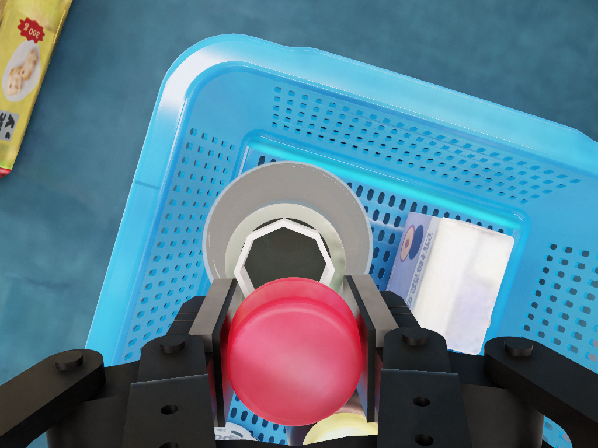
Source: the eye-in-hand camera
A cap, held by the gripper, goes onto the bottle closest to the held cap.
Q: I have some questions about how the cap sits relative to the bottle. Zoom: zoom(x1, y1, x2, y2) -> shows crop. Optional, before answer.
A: zoom(140, 90, 480, 430)
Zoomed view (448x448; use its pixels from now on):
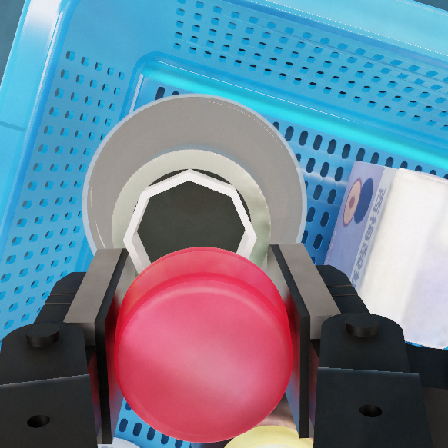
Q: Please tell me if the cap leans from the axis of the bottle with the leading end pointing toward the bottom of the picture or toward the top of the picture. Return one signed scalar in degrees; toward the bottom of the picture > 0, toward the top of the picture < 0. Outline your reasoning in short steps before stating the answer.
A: Leading end at (202, 328)
10 mm back along its center line: (203, 350)
If it were straight, that would be at (202, 343)
The difference has a component of 6.2 px toward the bottom of the picture
At about 5.85 px/mm, that's 6.2 / 5.85 = 1.1 mm
Its back end leans asin(1.1 / 10) = 6° that way, so its leading end points toward the top of the picture
=> -6
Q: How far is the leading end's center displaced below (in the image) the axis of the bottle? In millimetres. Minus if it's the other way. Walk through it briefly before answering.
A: Leading end at (202, 328), bottle at (189, 238)
Gap along the axis ≈ 7.8 mm
Pushed straight on, it lands at (202, 317)
Its miss has a component of 79.0 px toward the bottom of the picture
Scale that way ≈ 5.19 px/mm
Offset = 79.0 / 5.19 = 15.2 mm
=> 15.2
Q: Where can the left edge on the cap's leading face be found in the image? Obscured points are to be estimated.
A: (117, 329)
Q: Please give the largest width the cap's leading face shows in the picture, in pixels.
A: 170 px
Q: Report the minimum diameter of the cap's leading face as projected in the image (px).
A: 160 px
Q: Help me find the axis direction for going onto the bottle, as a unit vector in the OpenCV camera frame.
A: [0.00, -0.06, 1.00]
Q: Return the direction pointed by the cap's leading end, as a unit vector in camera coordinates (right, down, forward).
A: [-0.02, -0.17, 0.99]
